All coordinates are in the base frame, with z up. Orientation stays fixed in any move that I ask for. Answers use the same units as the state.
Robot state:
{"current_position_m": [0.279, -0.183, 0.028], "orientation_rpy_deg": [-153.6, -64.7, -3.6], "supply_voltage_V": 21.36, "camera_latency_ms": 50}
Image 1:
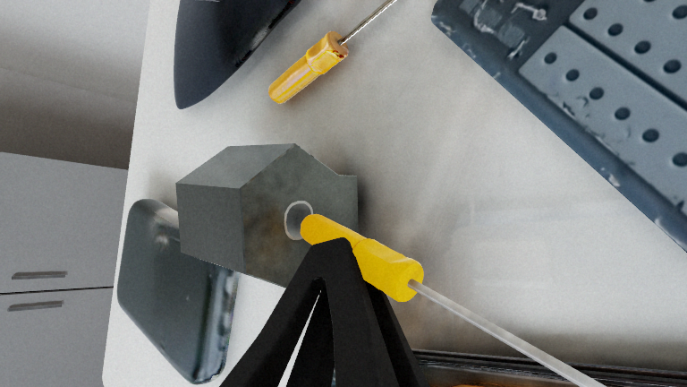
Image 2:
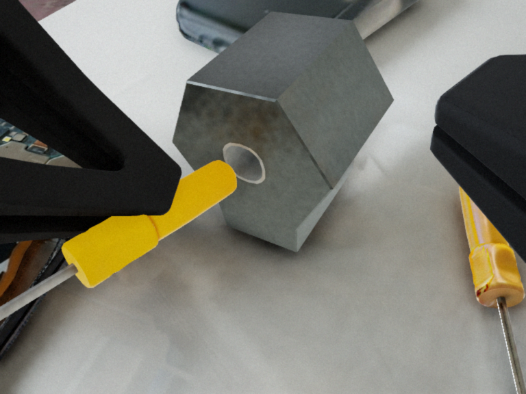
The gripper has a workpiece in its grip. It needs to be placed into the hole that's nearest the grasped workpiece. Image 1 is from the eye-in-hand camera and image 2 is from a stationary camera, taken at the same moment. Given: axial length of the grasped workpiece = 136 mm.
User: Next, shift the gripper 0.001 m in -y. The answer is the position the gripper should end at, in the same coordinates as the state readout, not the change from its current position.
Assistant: [0.279, -0.184, 0.028]
